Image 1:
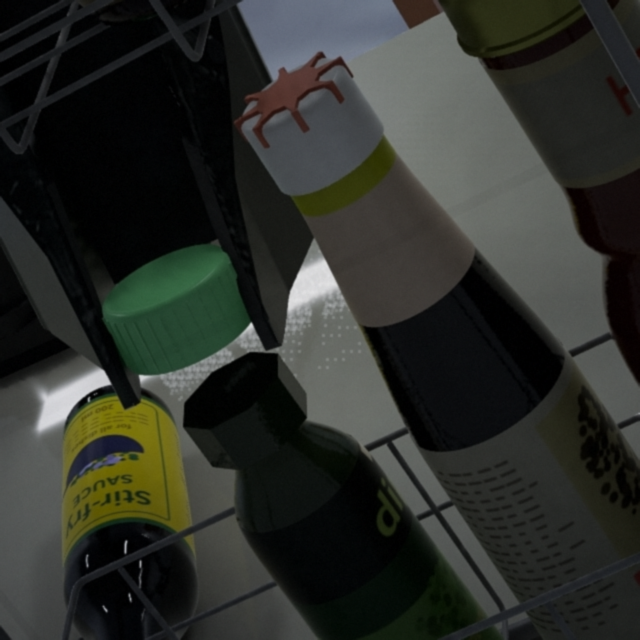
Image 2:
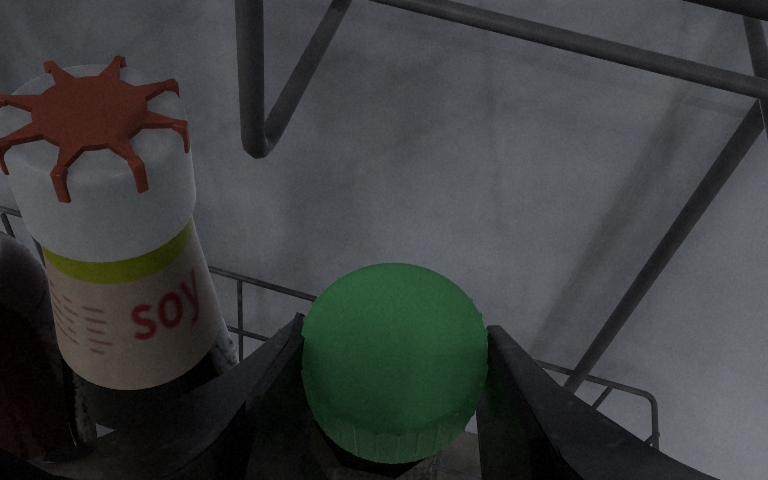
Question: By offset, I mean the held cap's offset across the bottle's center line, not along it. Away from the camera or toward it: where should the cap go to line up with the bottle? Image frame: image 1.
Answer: Toward it

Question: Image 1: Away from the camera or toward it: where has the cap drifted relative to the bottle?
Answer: Away from it

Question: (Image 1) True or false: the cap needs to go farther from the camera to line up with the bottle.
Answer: False

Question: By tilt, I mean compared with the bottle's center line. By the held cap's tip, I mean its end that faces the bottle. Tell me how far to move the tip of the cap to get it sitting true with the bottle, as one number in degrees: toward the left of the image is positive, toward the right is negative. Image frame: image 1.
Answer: -8°

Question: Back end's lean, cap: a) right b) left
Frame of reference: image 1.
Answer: a

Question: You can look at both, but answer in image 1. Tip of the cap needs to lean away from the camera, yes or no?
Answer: Yes
